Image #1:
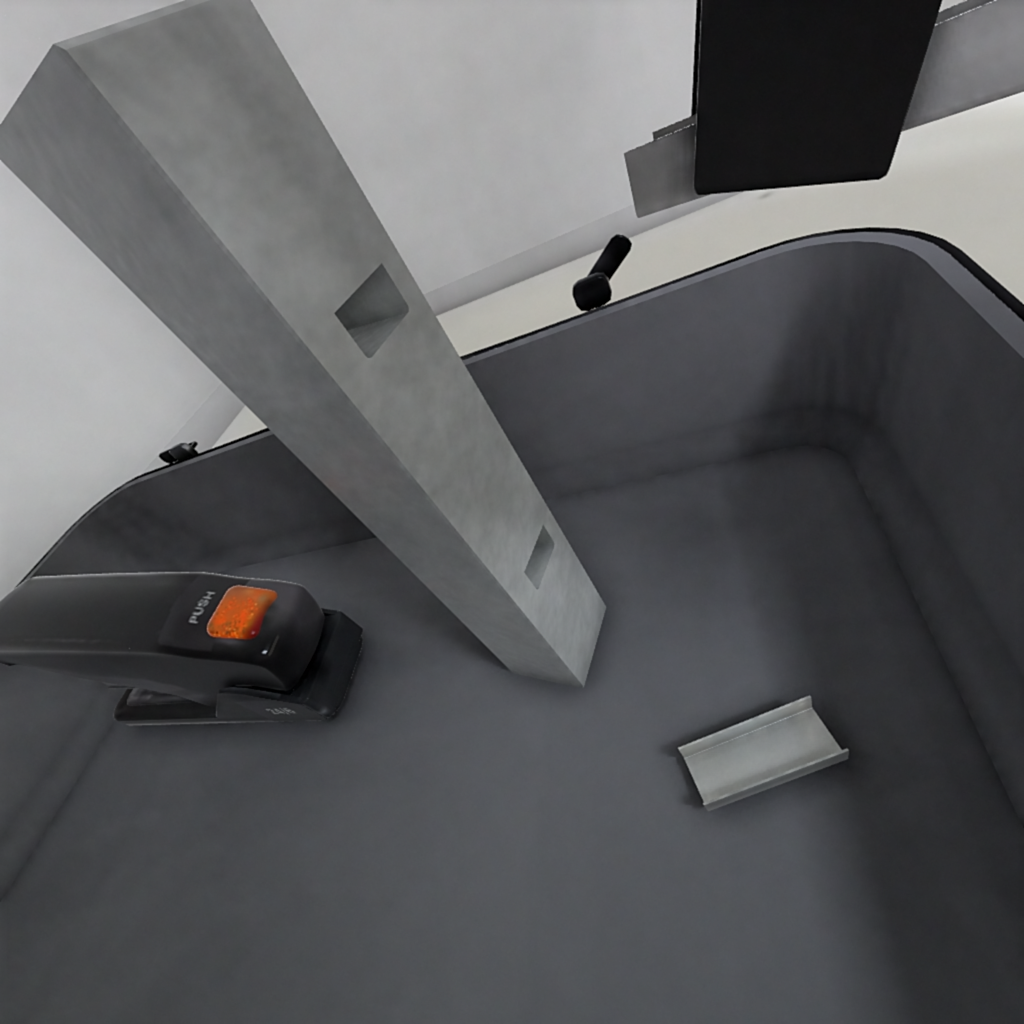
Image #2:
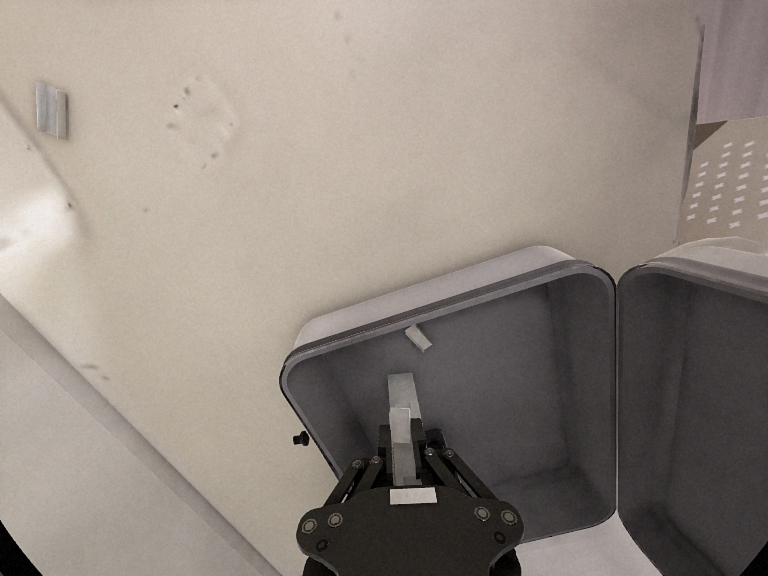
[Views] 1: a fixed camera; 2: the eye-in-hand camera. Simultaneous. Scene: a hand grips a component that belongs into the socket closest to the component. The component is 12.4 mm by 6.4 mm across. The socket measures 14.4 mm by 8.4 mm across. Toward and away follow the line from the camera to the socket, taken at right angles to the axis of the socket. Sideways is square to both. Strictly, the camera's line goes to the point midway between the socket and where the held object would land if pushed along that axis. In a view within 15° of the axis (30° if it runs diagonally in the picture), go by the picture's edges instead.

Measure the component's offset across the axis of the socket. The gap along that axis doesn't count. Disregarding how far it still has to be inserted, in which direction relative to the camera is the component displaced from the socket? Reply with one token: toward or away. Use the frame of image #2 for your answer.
toward
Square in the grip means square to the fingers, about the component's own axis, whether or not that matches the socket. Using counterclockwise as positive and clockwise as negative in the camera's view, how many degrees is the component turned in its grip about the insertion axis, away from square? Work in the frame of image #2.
-8°
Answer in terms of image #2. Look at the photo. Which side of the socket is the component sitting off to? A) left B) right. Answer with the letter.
A
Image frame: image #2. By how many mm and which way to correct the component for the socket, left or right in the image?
6.3 mm right
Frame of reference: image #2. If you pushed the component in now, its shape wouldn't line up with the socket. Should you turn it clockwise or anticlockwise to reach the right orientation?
Turn it anticlockwise.
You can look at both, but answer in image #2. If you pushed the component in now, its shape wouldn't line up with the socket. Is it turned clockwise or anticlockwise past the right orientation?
It's turned clockwise past it.
